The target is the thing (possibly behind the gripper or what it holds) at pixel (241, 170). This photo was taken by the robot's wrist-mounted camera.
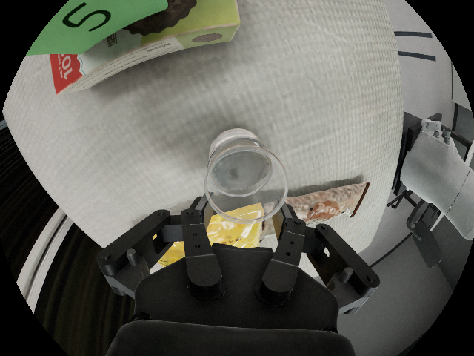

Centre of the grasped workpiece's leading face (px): (246, 186)
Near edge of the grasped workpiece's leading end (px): (234, 145)
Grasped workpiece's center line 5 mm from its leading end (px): (246, 188)
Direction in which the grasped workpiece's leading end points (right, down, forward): [0.07, -0.36, 0.93]
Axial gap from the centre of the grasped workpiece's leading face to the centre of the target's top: 21.8 mm
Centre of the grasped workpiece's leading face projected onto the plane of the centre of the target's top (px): (241, 171)
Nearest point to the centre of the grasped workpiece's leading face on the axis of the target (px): (246, 185)
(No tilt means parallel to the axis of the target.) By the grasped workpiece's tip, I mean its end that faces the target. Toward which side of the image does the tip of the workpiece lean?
Right
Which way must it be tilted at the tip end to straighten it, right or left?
left
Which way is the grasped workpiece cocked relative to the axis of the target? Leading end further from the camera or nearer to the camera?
Further
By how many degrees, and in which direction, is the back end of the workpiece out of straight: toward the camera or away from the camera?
15°, toward the camera
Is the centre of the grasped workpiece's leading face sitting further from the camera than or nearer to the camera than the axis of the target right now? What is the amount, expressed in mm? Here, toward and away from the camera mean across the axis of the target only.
Further, 0.8 mm
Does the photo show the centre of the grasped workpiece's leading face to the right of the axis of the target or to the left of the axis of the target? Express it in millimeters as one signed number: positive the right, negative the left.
-0.3
